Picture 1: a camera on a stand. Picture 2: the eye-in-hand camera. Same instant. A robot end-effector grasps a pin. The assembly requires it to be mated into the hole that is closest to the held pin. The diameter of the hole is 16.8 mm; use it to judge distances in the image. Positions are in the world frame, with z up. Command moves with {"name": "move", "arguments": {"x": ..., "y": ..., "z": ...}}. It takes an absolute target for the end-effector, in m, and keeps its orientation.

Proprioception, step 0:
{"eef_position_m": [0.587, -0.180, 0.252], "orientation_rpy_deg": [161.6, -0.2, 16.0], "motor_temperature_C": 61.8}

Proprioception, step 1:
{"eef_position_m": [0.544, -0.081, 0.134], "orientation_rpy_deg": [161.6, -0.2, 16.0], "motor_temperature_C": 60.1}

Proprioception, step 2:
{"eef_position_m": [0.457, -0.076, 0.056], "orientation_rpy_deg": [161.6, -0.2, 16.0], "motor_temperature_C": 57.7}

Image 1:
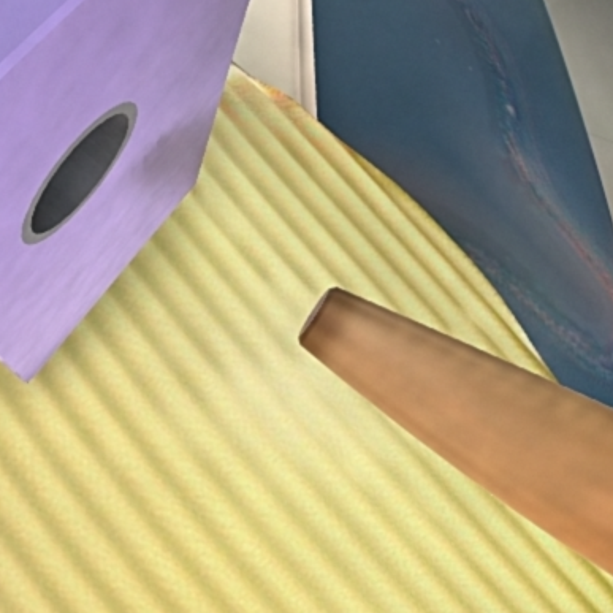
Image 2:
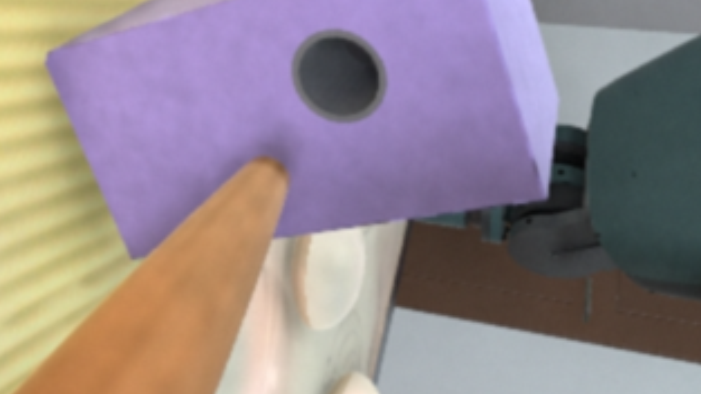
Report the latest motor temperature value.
57.7 C
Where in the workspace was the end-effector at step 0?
[0.587, -0.180, 0.252]
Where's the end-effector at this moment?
[0.457, -0.076, 0.056]
